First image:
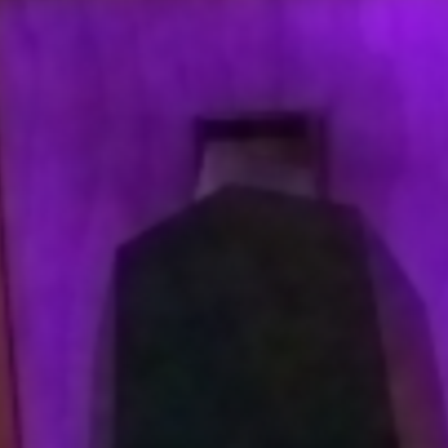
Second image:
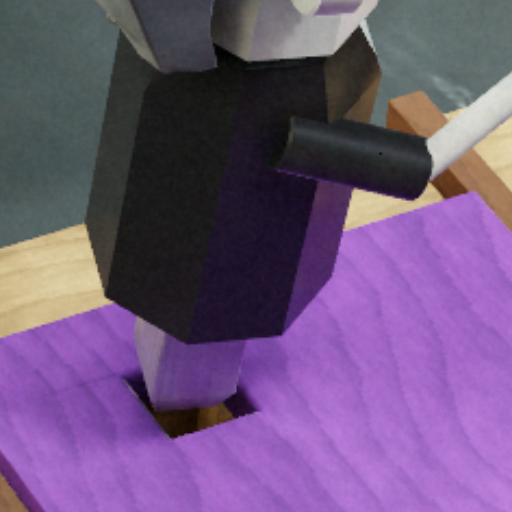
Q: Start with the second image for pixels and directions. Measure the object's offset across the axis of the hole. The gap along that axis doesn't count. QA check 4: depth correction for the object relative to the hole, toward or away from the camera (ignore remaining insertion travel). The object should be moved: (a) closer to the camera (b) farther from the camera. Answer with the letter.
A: b
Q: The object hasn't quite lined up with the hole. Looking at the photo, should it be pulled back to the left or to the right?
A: It should be pulled back to the right.
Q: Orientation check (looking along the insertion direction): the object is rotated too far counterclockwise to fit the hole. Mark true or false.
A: False
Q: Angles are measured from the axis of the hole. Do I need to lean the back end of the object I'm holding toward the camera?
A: No.
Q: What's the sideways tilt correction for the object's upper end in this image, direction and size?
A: Left, 6°
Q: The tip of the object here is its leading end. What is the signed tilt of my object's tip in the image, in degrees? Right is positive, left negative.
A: -6°
